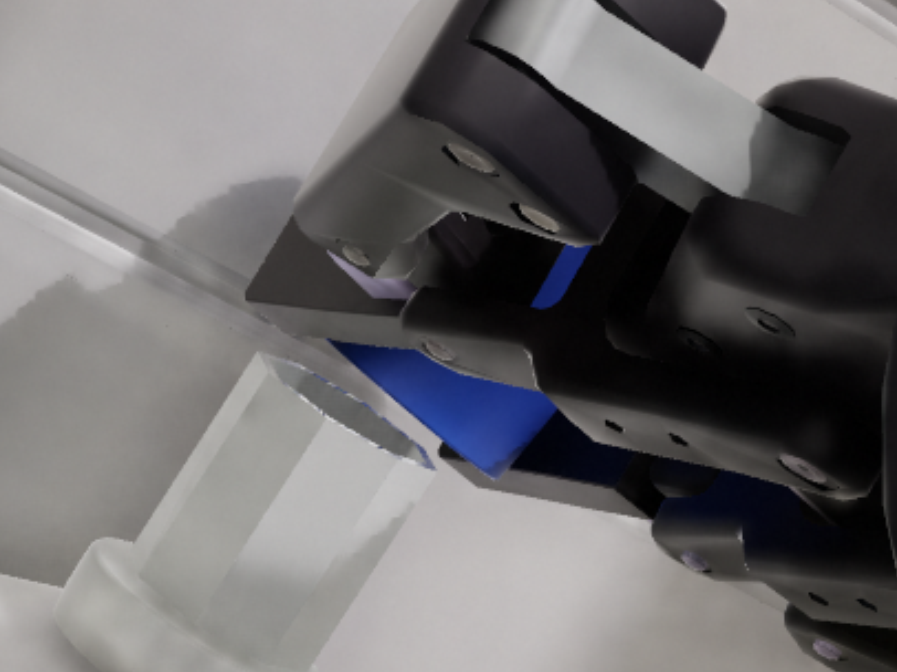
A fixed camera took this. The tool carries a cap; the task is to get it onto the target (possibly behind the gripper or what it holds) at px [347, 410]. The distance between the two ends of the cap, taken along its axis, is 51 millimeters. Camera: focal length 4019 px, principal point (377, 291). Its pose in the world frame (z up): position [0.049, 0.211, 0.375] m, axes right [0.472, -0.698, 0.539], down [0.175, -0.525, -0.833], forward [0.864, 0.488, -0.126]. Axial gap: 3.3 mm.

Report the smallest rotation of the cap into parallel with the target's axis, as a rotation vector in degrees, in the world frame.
[-3, -9, 0]
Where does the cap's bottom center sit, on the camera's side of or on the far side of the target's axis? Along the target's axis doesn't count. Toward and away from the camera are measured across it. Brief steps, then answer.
Bottom at (398, 398), target at (347, 410)
Gap along the axis ≈ 3.3 mm
Pushed straight on, it lands at (383, 422)
Its miss has a component of 10.2 px away from the camera
Scale that way ≈ 1.31 px/mm
Offset = 10.2 / 1.31 = 7.8 mm
Final answer: Far side
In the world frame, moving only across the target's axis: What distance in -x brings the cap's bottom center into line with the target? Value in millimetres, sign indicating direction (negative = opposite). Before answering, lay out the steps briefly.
Move right ≈ -4.3 mm, along [0.48, -0.88, 0.00]
Move away from the camera ≈ -7.7 mm, along [0.88, 0.48, 0.00]
x: -4.3 × 0.48 + -7.7 × 0.88 = -8.8 mm
Final answer: 8.8
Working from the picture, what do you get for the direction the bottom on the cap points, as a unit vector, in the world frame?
[-0.15, 0.06, -0.99]
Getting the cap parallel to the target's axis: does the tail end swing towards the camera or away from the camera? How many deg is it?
6° towards
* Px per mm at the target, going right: 8.6
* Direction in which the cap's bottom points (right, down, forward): [-0.65, 0.76, 0.02]
